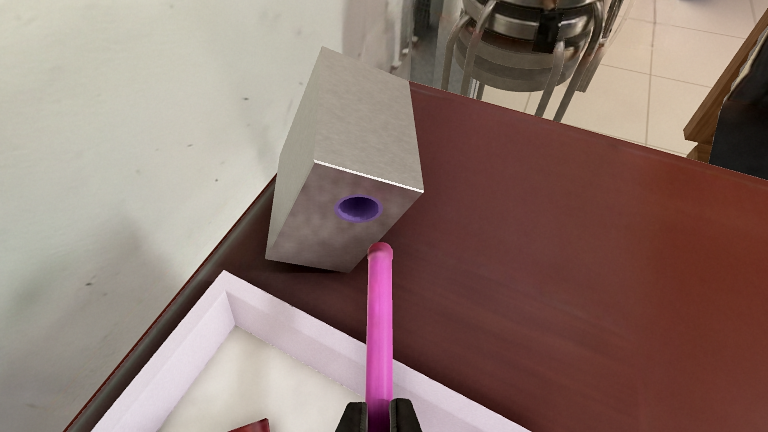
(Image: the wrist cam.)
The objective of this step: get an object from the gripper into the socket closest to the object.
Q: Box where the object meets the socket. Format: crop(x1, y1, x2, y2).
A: crop(300, 150, 510, 360)
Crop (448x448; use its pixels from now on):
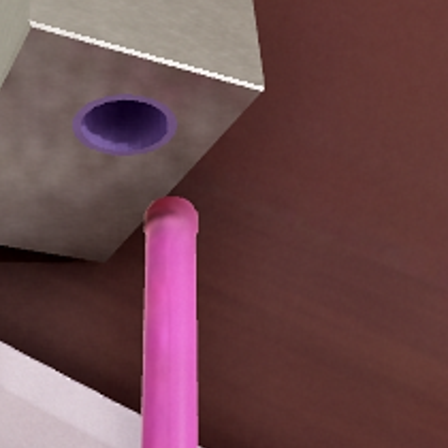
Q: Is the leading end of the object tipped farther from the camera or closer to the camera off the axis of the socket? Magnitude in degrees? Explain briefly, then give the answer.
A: If it were straight, the object would be seen about 60° from end-on
It's seen about 65° from end-on
Its tail end leans 65 - 60 = 5° farther from the camera, so its leading end points closer to the camera
Final answer: Closer, 5 degrees
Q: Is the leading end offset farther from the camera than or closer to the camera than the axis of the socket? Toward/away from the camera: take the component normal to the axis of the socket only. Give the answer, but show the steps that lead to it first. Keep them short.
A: Leading end at x=171, y=205, socket at x=124, y=126
Gap along the axis ≈ 12.8 mm
Pushed straight in, it lands at x=167, y=134
Its miss has a component of 9.0 px farther from the camera
Scale that way ≈ 3.71 px/mm
Offset = 9.0 / 3.71 = 2.4 mm
Final answer: Farther
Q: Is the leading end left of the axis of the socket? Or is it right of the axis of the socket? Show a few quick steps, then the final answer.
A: Leading end at x=171, y=205, socket at x=124, y=126
Gap along the axis ≈ 12.8 mm
Pushed straight in, it lands at x=167, y=134
Its miss has a component of 42.2 px right
Scale that way ≈ 6.45 px/mm
Offset = 42.2 / 6.45 = 6.5 mm
Final answer: Right
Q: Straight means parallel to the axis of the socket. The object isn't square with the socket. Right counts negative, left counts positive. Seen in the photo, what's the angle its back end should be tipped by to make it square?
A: -3°
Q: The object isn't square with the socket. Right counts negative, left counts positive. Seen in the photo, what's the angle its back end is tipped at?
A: 3°
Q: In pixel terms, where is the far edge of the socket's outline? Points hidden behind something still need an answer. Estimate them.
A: x=126, y=151
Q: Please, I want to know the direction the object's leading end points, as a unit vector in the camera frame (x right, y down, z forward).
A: [0.00, -0.87, 0.49]
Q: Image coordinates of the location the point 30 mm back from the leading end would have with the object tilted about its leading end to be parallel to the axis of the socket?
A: x=181, y=411
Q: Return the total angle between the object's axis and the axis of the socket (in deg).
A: 6 degrees
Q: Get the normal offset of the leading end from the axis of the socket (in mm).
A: 7.0 mm
